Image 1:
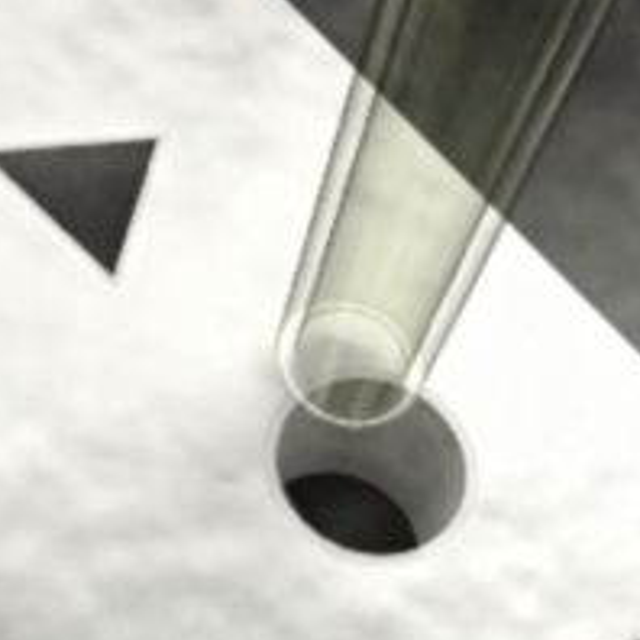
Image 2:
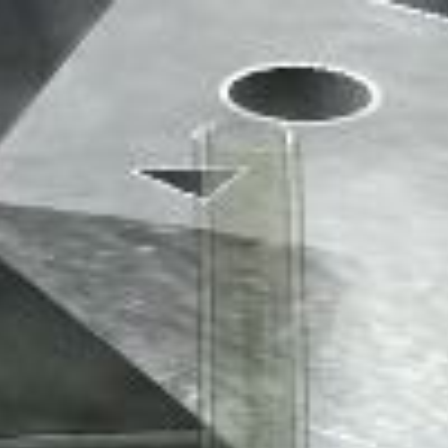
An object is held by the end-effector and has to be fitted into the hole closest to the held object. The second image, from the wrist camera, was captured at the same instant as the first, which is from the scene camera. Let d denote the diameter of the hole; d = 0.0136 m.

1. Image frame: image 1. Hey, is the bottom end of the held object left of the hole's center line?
Yes
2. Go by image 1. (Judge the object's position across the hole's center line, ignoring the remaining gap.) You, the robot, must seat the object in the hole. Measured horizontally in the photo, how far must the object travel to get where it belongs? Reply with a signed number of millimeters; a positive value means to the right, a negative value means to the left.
+4 mm
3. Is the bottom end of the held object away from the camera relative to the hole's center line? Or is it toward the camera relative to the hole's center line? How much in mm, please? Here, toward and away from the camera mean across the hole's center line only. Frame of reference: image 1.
Away, 5 mm
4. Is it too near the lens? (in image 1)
No
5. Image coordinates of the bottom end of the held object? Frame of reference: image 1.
(349, 363)
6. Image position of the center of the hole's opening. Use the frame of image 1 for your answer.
(373, 465)
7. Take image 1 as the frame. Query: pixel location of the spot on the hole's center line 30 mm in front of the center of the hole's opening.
(466, 257)
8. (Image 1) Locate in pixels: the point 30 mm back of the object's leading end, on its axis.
(444, 123)
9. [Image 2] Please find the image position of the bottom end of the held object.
(246, 135)
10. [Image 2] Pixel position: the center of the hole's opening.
(300, 94)
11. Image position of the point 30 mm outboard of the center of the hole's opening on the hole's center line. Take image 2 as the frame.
(308, 379)
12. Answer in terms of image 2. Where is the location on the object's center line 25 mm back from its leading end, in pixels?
(252, 366)
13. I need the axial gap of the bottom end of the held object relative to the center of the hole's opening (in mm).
3 mm
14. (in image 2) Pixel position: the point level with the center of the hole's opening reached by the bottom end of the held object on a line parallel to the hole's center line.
(245, 109)
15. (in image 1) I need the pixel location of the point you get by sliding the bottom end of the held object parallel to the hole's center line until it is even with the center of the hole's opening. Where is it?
(342, 381)
